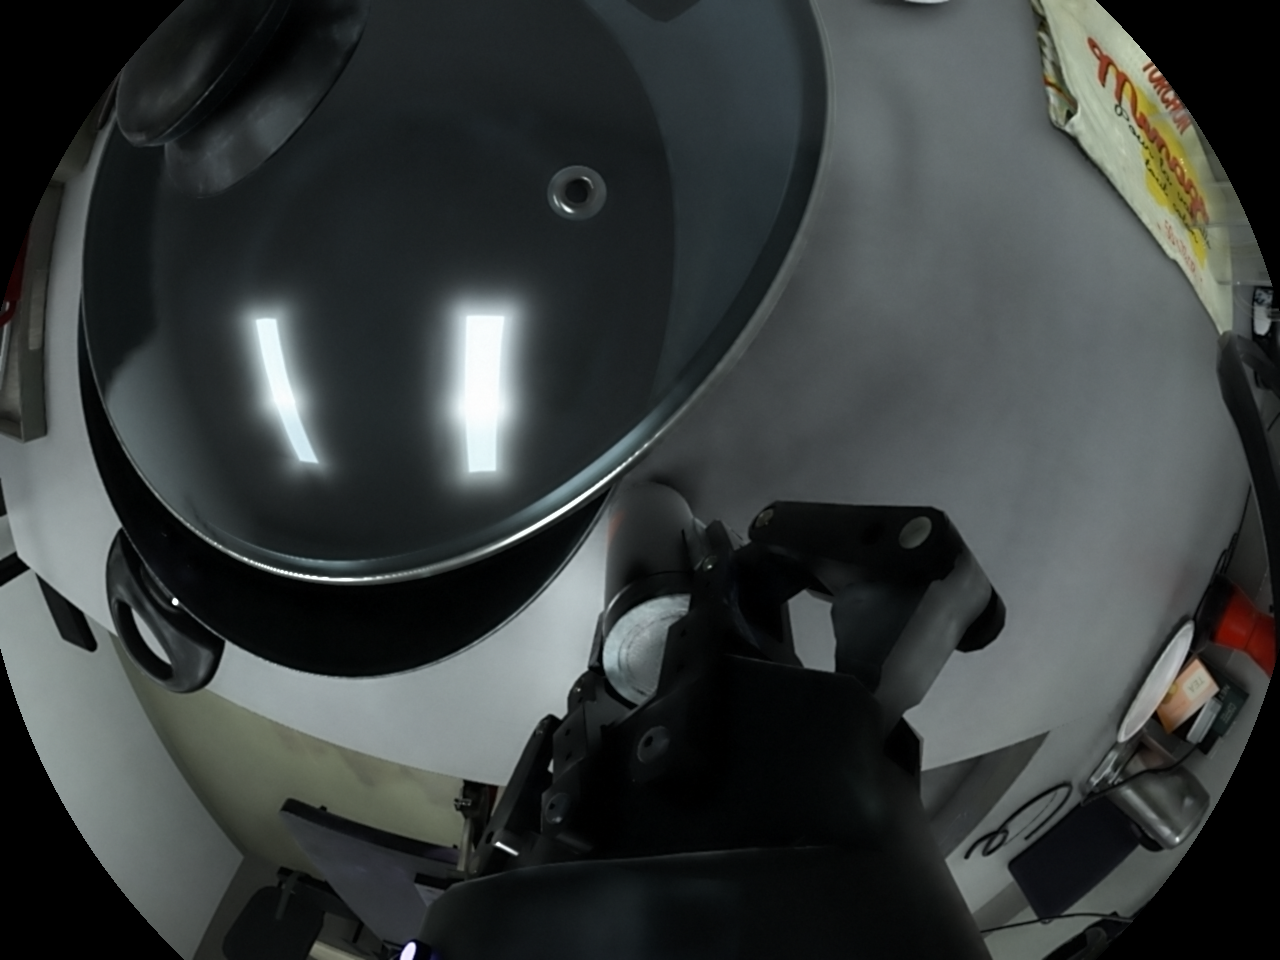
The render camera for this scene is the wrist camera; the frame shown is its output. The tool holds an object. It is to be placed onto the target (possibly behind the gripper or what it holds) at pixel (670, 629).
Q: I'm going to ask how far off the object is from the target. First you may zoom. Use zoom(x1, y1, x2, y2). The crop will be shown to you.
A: zoom(560, 520, 850, 810)
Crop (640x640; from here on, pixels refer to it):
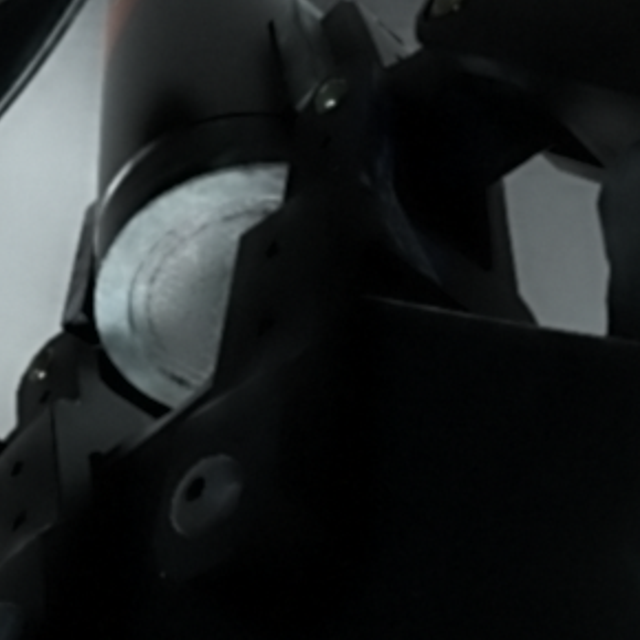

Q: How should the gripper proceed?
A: It's lined up and straight, so push it straight on.

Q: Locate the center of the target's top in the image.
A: (243, 242)

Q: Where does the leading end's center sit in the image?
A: (246, 248)

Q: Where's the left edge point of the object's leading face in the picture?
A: (98, 274)

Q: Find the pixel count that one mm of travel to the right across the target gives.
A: 7.3

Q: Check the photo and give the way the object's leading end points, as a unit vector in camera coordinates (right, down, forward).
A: [-0.05, -0.27, 0.96]

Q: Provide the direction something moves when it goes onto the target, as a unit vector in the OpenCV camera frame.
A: [-0.05, -0.27, 0.96]

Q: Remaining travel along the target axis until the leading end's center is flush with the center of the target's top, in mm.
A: 2 mm

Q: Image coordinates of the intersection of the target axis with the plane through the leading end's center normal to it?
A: (244, 251)

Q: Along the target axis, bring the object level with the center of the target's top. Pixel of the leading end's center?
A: (244, 239)
